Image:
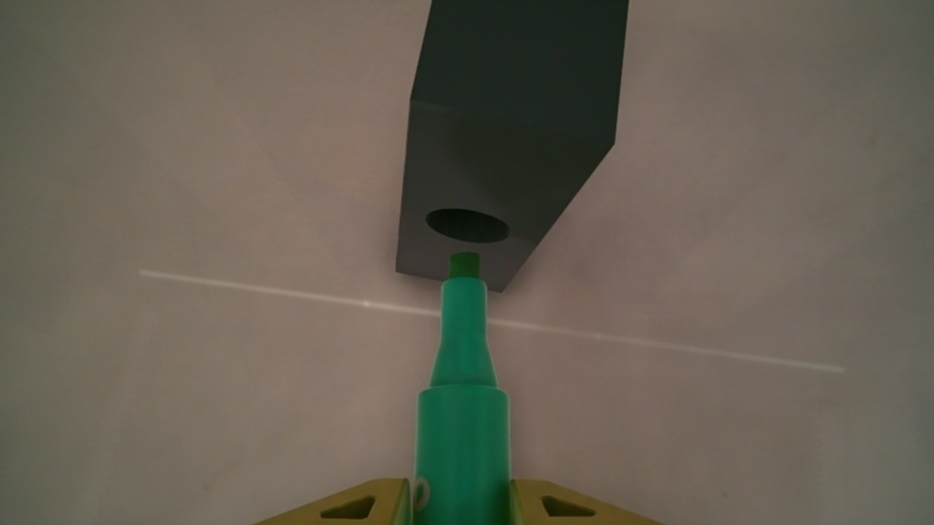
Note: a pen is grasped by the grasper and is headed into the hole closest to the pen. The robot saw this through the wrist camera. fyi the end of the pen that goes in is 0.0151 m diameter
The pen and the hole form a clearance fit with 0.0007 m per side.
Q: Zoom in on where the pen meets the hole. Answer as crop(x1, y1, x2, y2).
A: crop(230, 75, 680, 525)
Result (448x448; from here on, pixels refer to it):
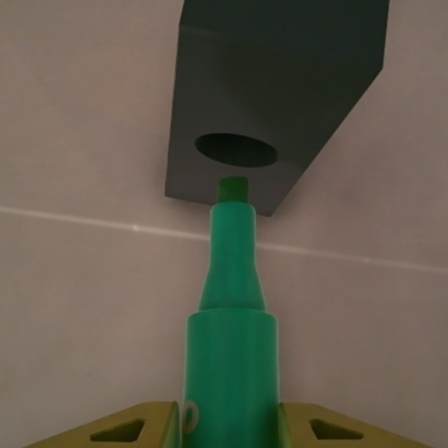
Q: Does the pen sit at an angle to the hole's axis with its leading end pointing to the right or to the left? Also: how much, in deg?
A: Left, 8 degrees
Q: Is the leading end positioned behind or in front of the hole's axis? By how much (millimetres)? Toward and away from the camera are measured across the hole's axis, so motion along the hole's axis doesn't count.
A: In front, 3 mm
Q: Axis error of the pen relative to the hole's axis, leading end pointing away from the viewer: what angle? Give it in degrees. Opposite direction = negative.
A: +7
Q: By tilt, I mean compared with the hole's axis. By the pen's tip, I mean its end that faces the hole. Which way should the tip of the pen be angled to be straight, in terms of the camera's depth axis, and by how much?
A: Toward the camera, 7°
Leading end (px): (233, 176)
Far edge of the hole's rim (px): (234, 166)
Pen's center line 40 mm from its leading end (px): (231, 407)
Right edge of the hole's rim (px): (279, 158)
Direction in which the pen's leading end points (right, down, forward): [0.01, -0.90, 0.43]
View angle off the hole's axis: 68 degrees
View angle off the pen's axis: 64 degrees
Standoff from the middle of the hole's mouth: 6 mm
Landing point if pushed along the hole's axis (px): (239, 145)
